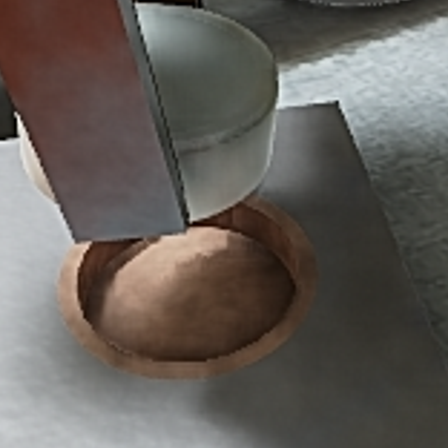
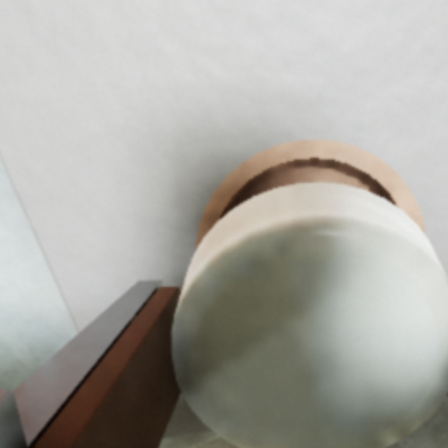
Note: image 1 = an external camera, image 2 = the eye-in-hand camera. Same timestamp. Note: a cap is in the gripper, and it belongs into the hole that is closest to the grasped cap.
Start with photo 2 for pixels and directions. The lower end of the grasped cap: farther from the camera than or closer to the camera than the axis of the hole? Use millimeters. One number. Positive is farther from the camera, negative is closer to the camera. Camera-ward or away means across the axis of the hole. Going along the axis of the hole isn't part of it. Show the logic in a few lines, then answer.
Photo 2: leading end at (310,307), hole at (308,262)
Photo 1: leading end at (148,144), hole at (187,270)
Let g be the gap along the axis, d the offset away from photo 2's camera, and s the offset to the right in photo 2
s ≈ -0.4 mm
In photo 2 it looks 7.2 mm out along the axis: 0.35 g + 0.94 d = 7.2
In photo 1 it looks 21.6 mm out along the axis: 0.68 g - 0.06 d + 0.73 s = 21.6
Solving: g = 31.8 mm, d = -4.2 mm
Answer: -4.2

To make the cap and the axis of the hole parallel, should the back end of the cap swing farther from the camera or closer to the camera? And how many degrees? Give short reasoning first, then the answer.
If it were straight, the cap would be seen about 25° from end-on
It's seen about 31° from end-on
Its back end leans 31 - 25 = 6° farther from the camera, so its leading end points closer to the camera
Answer: 6° closer
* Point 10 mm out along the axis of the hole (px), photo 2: (310,280)
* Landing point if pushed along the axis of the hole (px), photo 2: (305,244)
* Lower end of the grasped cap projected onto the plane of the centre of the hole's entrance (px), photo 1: (165,273)

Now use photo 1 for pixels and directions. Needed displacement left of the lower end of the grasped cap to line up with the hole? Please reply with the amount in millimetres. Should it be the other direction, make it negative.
-4.2

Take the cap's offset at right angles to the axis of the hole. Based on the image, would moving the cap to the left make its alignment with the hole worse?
Yes
